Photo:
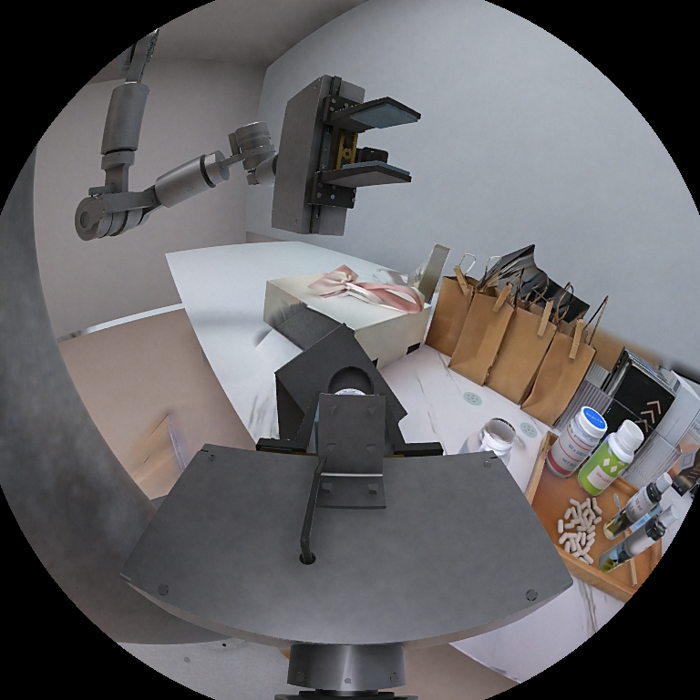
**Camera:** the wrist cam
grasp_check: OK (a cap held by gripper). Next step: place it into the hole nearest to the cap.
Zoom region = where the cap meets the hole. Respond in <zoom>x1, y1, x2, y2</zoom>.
<zoom>270, 350, 390, 470</zoom>
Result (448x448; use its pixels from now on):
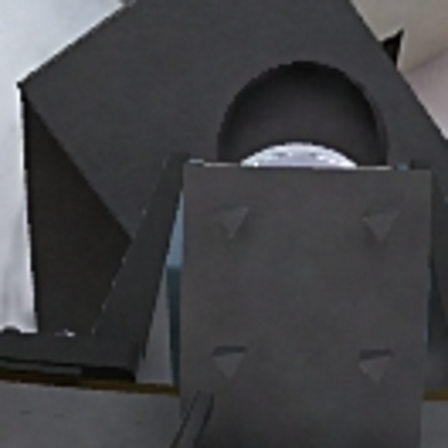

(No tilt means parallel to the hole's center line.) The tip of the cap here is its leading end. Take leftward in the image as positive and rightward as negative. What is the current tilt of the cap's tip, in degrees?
-11°

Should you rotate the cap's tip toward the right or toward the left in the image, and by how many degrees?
Toward the left, 11°

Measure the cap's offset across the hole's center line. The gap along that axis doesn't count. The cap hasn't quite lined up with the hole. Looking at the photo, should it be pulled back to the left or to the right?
It should be pulled back to the right.

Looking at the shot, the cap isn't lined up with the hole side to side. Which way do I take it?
Right

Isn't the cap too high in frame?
No

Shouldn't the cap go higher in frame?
Yes

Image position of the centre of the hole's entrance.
(304, 149)

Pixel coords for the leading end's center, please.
(297, 231)

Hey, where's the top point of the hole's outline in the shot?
(304, 61)

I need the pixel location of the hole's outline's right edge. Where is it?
(388, 146)

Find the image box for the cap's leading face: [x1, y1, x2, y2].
[208, 144, 385, 314]

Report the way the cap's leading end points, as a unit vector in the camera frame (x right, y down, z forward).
[-0.01, 0.00, 1.00]

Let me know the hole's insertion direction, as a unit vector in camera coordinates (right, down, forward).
[-0.20, 0.02, 0.98]

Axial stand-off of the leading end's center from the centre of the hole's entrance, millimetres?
Can't tell exactly from nearly end-on: roughly 5 to 28 mm. A side view would settle it.

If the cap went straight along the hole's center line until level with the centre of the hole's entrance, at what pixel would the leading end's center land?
(282, 216)
